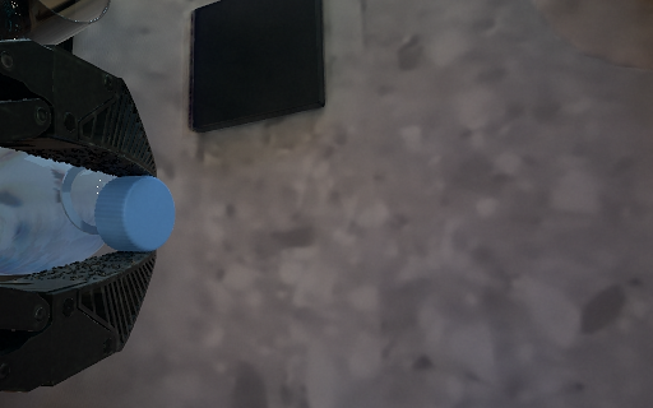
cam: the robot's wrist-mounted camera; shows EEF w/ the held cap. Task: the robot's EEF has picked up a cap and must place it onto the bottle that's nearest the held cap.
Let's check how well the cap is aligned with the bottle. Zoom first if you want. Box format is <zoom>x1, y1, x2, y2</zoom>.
<zoom>20, 110, 230, 320</zoom>
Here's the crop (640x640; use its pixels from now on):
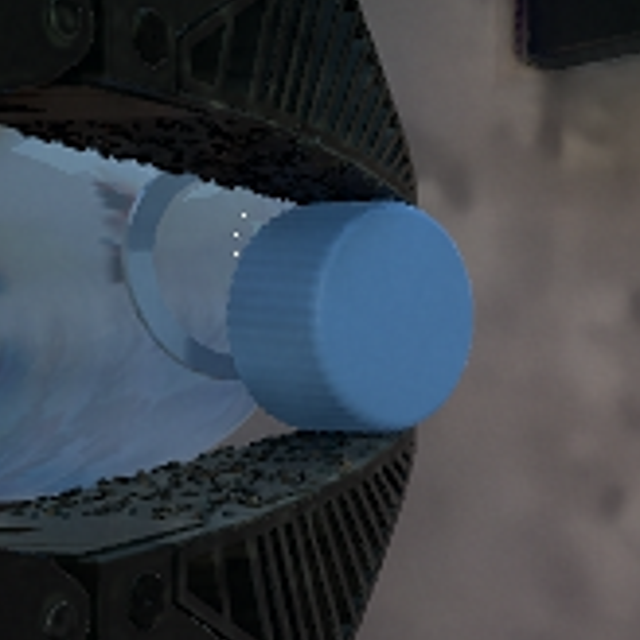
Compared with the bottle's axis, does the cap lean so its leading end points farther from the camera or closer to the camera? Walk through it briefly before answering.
If it were straight, the cap would be seen about 43° from end-on
It's seen about 46° from end-on
Its back end leans 46 - 43 = 3° farther from the camera, so its leading end points closer to the camera
Answer: closer
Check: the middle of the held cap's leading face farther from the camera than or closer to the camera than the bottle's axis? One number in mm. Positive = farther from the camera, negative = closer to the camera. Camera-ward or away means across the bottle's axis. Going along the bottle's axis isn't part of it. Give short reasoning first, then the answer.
Leading end at [318, 317], bottle at [289, 256]
Gap along the axis ≈ 4.8 mm
Pushed straight on, it lands at [292, 320]
Its miss has a component of 9.6 px closer to the camera
Scale that way ≈ 6.03 px/mm
Offset = 9.6 / 6.03 = 1.6 mm
Answer: -1.6
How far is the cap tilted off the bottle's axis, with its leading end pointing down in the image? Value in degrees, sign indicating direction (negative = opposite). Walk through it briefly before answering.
Leading end at [318, 317]
10 mm back along its center line: [378, 316]
If it were straight, that would be at [374, 309]
The difference has a component of 7.8 px down in the image
At about 7.61 px/mm, that's 7.8 / 7.61 = 1.0 mm
Its back end leans asin(1.0 / 10) = 6° that way, so its leading end points up in the image
Answer: -6
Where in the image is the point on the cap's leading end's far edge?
[397, 302]
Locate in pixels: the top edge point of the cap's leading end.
[306, 204]
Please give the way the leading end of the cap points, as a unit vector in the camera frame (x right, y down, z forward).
[-0.94, 0.02, 0.34]
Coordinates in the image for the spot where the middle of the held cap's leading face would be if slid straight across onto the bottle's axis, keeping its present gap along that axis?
[315, 251]
